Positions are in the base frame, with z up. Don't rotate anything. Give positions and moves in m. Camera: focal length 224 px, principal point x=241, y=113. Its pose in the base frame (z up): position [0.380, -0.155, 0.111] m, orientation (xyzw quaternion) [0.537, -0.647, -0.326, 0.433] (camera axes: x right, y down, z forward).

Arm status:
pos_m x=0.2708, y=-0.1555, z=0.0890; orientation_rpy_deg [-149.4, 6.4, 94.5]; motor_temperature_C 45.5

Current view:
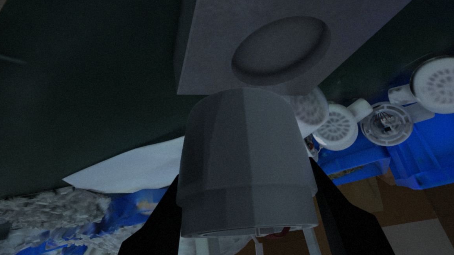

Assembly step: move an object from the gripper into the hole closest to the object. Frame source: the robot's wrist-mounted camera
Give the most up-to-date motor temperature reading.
45.5 C

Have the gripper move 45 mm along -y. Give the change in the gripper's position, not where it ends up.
x=0.0000, y=-0.0450, z=0.0000
